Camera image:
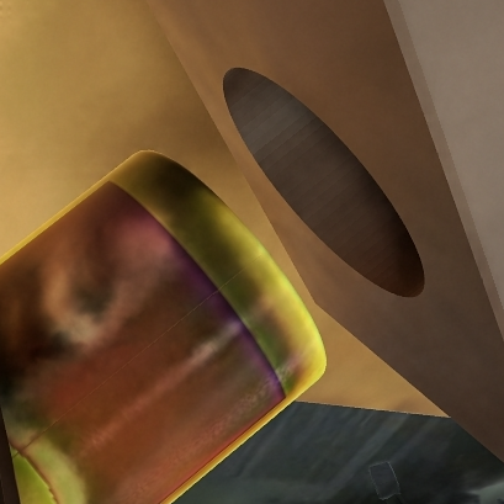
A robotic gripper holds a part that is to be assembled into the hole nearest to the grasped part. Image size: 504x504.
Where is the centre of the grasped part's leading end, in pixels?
(230, 259)
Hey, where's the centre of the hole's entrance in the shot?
(316, 184)
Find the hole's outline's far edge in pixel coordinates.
(289, 206)
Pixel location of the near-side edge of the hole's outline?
(353, 153)
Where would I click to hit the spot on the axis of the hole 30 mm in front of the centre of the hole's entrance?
(78, 375)
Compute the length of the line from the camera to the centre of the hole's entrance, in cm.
8.5 cm
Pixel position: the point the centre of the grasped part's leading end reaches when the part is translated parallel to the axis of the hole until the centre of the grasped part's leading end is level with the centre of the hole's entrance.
(326, 181)
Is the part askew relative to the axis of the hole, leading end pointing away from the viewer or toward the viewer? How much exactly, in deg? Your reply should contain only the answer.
away, 5 degrees
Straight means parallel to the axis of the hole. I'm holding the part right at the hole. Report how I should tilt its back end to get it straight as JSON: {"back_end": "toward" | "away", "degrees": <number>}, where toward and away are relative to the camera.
{"back_end": "away", "degrees": 5}
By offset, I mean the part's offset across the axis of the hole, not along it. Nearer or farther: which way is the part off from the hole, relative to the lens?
Nearer
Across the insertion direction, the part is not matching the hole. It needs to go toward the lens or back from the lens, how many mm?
Back from the lens, 3.4 mm.
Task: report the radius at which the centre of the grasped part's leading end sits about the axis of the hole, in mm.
3.4 mm
